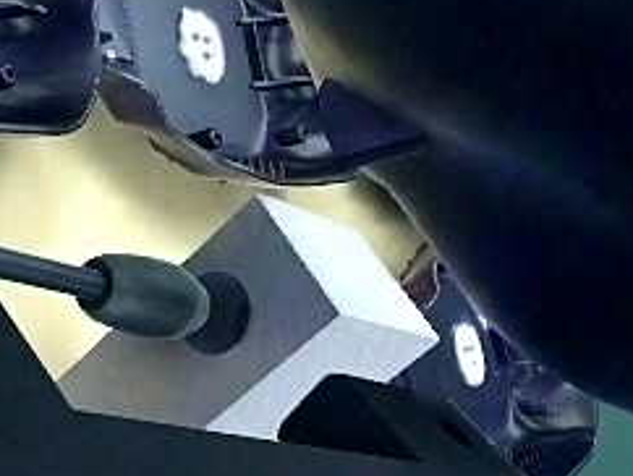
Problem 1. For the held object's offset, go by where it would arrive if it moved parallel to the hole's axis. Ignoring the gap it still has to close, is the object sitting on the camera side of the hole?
No
